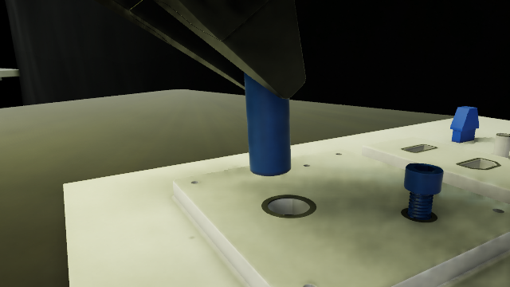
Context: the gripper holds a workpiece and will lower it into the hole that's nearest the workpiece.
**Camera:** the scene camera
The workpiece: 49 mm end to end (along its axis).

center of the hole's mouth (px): (288, 205)
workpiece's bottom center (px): (270, 169)
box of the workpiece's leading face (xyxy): [249, 162, 291, 176]
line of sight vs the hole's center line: 65°
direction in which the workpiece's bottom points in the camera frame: [0.05, 0.96, 0.27]
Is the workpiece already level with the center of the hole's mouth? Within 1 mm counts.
no
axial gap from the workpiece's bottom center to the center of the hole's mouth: 16.2 mm
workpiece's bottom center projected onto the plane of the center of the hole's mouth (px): (270, 207)
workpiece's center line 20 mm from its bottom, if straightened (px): (270, 118)
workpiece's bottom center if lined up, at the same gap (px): (289, 167)
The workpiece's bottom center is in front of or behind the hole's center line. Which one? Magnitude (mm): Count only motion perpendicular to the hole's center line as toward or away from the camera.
2.1 mm in front
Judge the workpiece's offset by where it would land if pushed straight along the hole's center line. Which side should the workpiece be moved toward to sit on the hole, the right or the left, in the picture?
right
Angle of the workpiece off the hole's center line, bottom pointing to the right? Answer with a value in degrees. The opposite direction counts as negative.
2
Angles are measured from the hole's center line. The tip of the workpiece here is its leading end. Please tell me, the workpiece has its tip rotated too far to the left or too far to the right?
Too far to the right.
